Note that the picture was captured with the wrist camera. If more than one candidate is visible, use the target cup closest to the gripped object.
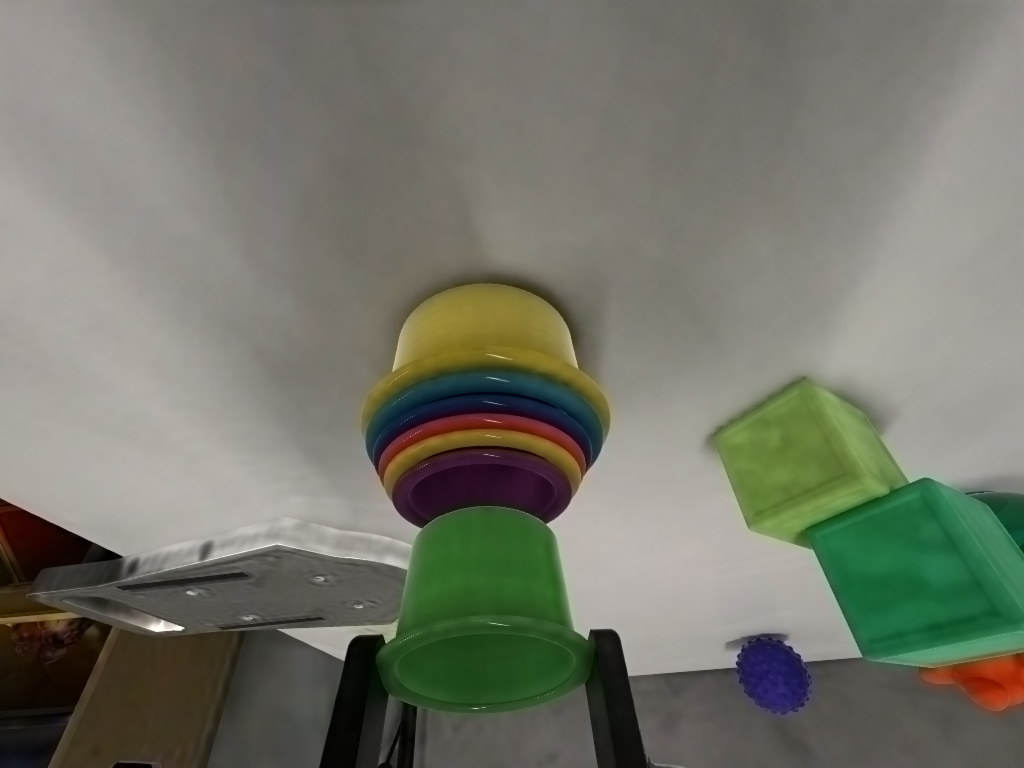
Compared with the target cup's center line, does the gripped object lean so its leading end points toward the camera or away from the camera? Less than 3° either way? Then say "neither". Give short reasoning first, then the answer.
If it were straight, the gripped object would be seen about 68° from end-on
It's seen about 57° from end-on
Its rear end leans 68 - 57 = 11° toward the camera, so its leading end points away from the camera
Answer: Away

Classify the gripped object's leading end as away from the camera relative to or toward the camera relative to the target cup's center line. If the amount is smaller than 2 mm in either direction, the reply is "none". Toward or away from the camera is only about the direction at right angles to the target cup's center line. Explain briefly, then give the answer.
Leading end at (485, 545), target cup at (483, 504)
Gap along the axis ≈ 13.9 mm
Pushed straight in, it lands at (485, 504)
Its miss has a component of 0.3 px toward the camera
Scale that way ≈ 1.4 px/mm
Offset = 0.3 / 1.4 = 0.2 mm
Answer: none

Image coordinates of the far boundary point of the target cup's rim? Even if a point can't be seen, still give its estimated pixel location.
(483, 535)

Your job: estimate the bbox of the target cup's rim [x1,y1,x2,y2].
[406, 465, 558, 535]

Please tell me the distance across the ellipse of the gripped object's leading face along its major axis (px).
138

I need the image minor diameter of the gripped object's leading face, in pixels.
79

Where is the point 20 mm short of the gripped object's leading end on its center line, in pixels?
(485, 609)

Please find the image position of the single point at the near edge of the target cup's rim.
(482, 464)

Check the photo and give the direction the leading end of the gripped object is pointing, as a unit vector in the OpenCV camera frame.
[-0.05, -0.62, 0.78]

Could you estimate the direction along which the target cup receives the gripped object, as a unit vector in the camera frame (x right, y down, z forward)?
[-0.05, -0.76, 0.65]

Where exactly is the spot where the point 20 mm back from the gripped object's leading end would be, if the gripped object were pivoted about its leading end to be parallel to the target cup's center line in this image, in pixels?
(486, 614)

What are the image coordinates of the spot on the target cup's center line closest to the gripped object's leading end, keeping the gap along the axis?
(483, 545)
